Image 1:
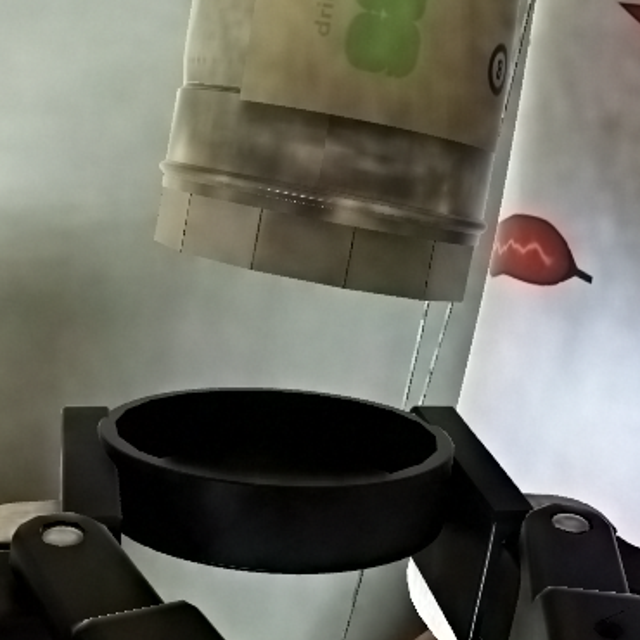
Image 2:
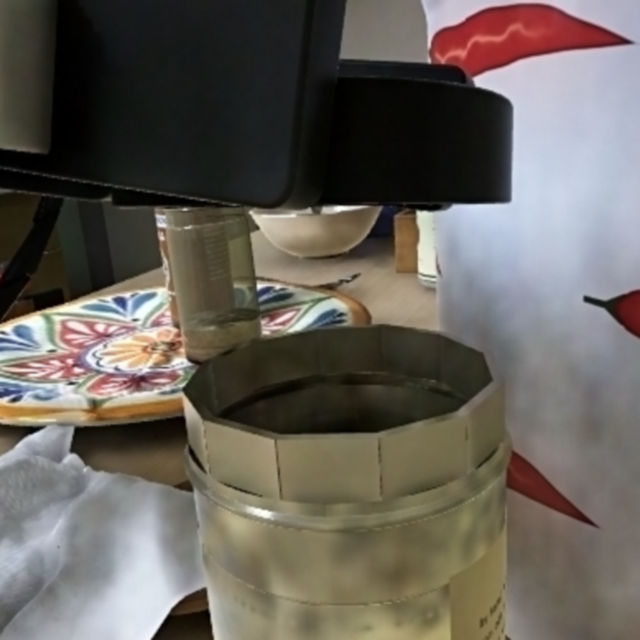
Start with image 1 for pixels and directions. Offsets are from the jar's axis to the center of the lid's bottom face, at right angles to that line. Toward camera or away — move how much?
2.4 mm away from the camera.
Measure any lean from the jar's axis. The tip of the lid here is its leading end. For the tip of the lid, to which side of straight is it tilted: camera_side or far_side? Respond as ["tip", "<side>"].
["tip", "camera_side"]
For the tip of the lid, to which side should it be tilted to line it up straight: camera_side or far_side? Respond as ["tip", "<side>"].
["tip", "far_side"]
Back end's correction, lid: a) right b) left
b
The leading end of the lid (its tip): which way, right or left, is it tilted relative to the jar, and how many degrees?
Left, 8°
